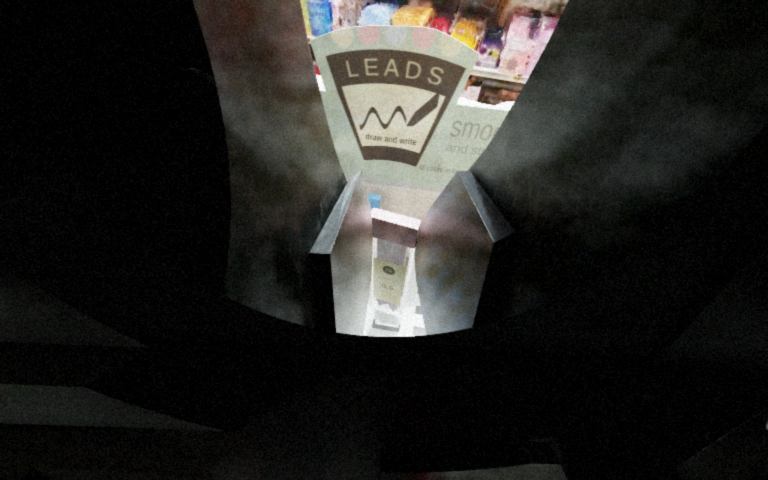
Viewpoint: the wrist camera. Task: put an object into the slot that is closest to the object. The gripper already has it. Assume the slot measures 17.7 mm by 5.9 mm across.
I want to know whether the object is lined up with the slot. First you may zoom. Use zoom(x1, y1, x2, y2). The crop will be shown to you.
zoom(310, 230, 440, 360)
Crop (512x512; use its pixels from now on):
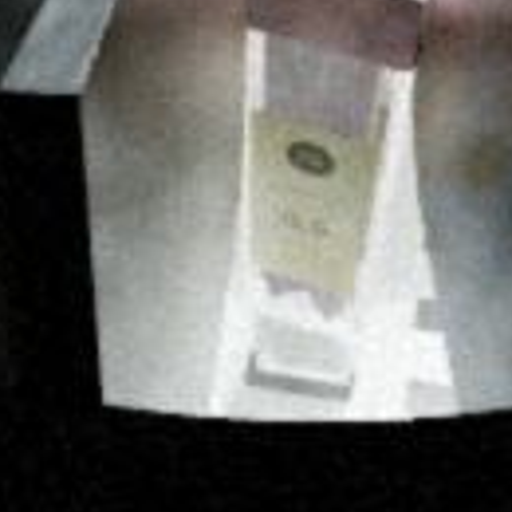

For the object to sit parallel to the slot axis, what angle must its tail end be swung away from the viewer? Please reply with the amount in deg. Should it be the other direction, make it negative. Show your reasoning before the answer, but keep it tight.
If it were straight, the object would be seen about 22° from end-on
It's seen about 25° from end-on
Its tail end leans 25 - 22 = 3° away from the viewer, so its bottom points toward the viewer
=> -3

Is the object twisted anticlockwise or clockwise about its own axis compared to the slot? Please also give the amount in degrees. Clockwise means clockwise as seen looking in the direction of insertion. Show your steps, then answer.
Across its bottom, its midline runs from [242, 291] to [363, 331]
Matched to the slot, that would run from [239, 300] to [365, 322]
So it's rolled about 9° clockwise
=> clockwise, 9°
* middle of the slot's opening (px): [299, 376]
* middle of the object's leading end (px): [302, 311]
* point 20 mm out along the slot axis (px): [303, 332]
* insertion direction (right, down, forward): [-0.02, 0.58, 0.81]
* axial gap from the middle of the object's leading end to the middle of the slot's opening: 27.6 mm
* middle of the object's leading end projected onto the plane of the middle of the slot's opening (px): [297, 375]
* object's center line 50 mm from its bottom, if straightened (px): [315, 128]
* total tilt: 3°
